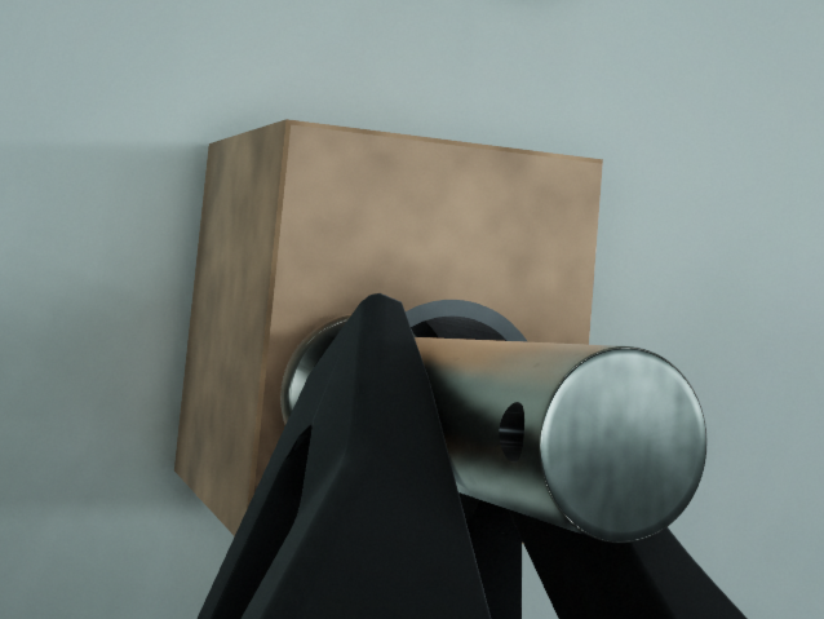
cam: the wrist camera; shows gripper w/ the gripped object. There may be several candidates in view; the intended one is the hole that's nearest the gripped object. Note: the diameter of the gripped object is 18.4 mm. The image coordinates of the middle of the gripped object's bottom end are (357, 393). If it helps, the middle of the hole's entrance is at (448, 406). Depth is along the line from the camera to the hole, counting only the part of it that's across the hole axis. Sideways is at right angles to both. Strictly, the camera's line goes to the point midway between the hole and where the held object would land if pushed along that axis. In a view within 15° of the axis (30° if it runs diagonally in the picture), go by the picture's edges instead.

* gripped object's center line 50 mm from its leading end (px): (546, 429)
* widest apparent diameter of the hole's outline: 183 px
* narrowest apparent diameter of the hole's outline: 165 px
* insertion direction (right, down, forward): [-0.40, 0.06, 0.92]
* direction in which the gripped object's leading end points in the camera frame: [-0.40, 0.12, 0.91]
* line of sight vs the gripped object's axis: 18°
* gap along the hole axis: 1.5 mm
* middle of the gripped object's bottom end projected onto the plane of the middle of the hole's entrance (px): (353, 392)
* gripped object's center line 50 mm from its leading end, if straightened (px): (545, 471)
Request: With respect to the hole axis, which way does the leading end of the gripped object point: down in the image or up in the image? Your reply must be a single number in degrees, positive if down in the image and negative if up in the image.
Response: +4
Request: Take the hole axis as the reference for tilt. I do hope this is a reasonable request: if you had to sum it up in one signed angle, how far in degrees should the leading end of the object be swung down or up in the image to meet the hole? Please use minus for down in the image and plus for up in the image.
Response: +4°
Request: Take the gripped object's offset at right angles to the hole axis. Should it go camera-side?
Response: No.
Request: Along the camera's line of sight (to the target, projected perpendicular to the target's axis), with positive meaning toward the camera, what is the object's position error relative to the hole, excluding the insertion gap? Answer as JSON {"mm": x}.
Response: {"mm": 11.9}
